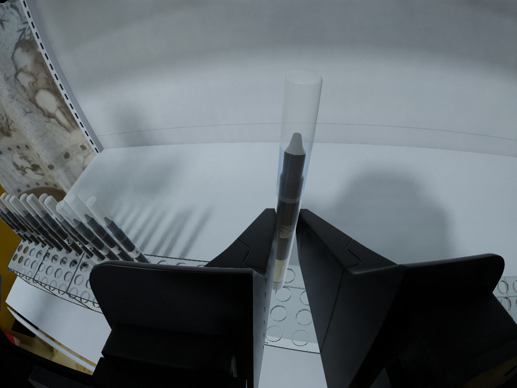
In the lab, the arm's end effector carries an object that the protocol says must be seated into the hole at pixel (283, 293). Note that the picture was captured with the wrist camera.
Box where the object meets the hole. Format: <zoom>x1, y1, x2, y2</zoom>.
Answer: <zoom>220, 250, 320, 350</zoom>
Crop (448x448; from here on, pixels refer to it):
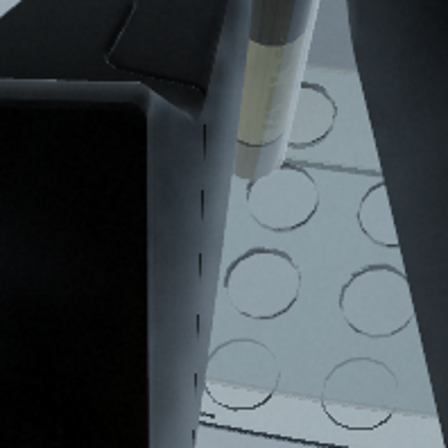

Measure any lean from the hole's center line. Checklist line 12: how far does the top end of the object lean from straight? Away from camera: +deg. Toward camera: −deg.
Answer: -3.5°

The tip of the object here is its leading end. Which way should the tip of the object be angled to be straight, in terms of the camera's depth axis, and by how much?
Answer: Toward the camera, 3.5°

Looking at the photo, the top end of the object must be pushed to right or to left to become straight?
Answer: left

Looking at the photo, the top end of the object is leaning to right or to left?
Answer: right

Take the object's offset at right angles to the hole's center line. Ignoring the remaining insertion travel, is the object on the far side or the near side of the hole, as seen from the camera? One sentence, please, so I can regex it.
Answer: It is on the near side.

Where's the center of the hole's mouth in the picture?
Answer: [282, 195]

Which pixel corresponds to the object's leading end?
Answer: [250, 152]

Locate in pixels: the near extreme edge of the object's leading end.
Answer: [258, 183]

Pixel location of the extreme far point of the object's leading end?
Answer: [242, 122]

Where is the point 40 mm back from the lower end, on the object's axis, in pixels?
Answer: [272, 17]

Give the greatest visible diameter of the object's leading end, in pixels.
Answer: 69 px

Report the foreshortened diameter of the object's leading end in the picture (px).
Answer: 61 px

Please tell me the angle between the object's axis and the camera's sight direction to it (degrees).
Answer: 22.5 deg

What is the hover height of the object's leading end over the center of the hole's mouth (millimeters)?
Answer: 32.2 mm

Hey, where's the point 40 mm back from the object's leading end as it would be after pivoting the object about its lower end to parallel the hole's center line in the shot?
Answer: [209, 12]
